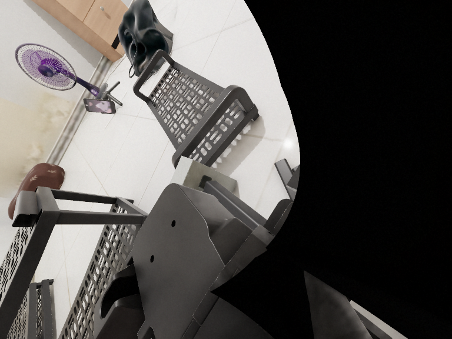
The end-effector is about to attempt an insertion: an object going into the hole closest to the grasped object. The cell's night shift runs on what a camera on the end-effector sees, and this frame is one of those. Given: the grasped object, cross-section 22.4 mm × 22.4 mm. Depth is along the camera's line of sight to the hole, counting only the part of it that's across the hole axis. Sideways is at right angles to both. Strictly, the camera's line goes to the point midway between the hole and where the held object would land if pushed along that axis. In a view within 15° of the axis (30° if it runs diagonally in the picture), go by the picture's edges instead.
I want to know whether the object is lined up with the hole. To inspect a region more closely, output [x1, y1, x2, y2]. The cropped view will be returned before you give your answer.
[170, 140, 270, 240]
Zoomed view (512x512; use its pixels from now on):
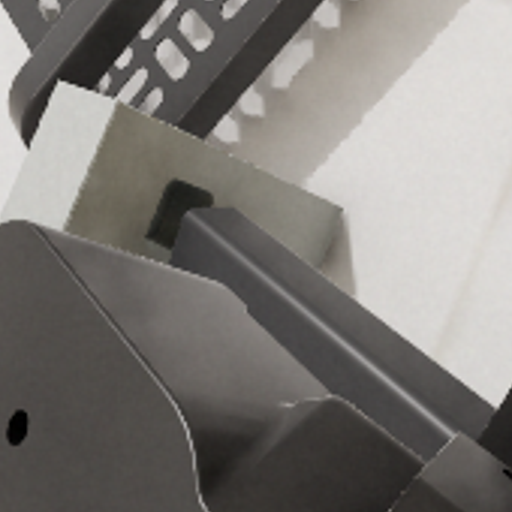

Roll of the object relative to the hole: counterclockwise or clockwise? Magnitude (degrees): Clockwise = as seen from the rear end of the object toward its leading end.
counterclockwise, 18°

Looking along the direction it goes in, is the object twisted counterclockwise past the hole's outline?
Yes.

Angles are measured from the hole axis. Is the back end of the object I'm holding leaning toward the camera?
Yes.

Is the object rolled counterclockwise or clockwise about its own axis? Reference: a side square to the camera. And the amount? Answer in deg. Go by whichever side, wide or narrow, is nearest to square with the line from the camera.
counterclockwise, 33°

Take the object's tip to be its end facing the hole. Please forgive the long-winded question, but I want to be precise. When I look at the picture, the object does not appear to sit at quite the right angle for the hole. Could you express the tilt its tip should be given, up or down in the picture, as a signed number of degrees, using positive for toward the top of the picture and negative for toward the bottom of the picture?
-11°

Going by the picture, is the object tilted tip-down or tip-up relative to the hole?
tip-up
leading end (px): [203, 237]
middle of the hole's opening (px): [180, 218]
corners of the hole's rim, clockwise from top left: [170, 175], [216, 194], [189, 259], [141, 245]
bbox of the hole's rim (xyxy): [141, 175, 216, 259]
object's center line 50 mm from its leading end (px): [305, 324]
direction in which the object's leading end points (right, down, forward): [-0.64, -0.41, 0.66]
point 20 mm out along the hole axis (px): [222, 238]
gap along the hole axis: 14.5 mm
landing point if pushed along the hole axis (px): [173, 223]
